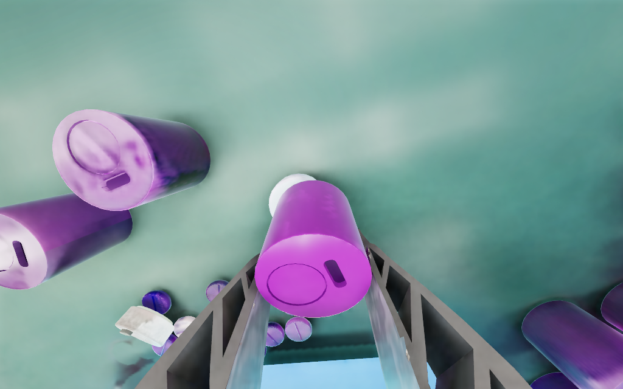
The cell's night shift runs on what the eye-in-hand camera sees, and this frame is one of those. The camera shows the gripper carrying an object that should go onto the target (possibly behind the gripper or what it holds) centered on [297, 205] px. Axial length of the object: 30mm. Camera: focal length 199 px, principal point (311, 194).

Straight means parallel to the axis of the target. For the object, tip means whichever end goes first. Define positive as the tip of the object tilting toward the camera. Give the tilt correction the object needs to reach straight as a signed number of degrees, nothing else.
-11
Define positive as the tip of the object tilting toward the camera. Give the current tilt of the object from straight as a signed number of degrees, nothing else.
11
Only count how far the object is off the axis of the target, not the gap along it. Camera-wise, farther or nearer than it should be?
Farther
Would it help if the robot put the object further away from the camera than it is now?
No
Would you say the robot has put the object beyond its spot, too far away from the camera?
Yes
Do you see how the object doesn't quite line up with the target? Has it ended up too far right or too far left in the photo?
It's ended up too far right.
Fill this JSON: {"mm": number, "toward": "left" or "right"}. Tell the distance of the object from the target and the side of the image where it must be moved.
{"mm": 6.5, "toward": "left"}
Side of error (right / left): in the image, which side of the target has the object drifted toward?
Right
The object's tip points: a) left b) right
a
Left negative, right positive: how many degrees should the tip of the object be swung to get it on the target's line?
3°
